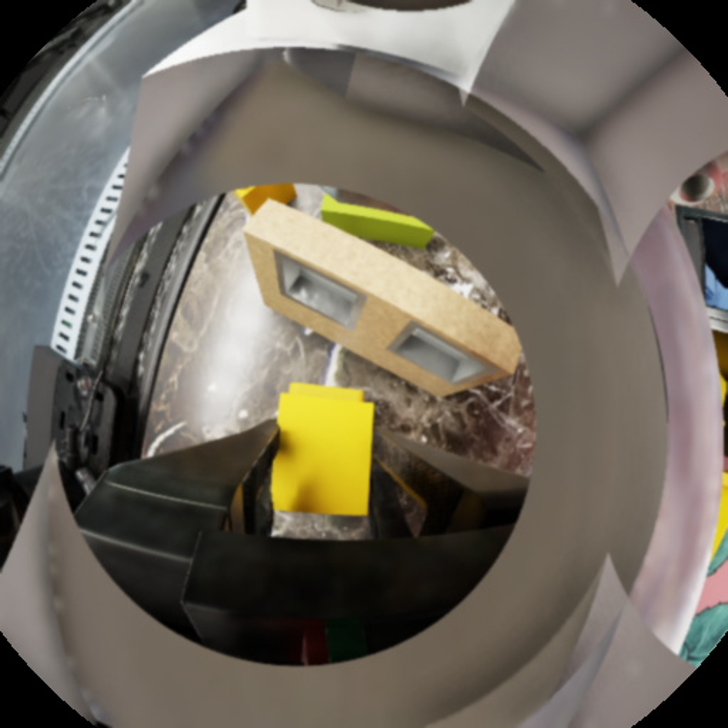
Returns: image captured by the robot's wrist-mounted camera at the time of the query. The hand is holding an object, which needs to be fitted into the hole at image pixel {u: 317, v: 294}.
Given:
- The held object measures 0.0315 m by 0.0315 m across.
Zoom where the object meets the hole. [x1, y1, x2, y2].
[80, 180, 480, 580]
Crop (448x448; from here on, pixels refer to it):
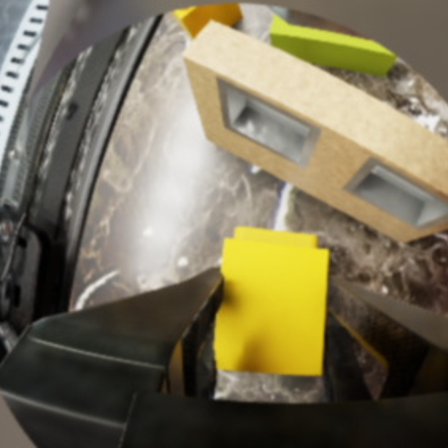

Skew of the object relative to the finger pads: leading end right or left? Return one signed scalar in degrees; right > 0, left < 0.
+1

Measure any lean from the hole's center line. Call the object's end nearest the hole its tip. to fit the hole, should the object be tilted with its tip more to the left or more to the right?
right

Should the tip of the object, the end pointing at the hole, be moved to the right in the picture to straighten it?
Yes

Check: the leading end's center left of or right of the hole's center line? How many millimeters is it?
Right, 22.3 mm

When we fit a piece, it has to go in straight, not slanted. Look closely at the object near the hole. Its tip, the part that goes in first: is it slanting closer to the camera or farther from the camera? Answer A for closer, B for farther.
B

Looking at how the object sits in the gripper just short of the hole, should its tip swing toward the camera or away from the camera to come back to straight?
Its tip should swing 8° toward the camera.

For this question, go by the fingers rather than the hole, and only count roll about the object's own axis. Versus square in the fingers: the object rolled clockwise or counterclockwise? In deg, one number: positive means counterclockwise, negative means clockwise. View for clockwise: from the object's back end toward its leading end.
+1

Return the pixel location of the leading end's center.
[273, 239]

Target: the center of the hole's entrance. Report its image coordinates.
[265, 127]

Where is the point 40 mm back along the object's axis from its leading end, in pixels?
[264, 357]

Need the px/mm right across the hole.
2.6

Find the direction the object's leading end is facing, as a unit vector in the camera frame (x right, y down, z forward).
[0.06, -0.95, 0.32]

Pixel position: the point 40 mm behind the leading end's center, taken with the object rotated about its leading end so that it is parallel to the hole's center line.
[220, 343]

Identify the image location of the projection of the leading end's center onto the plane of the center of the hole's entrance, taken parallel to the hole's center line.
[318, 154]

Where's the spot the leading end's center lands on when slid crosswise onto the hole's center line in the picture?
[216, 208]

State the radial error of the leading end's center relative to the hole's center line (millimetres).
22.6 mm
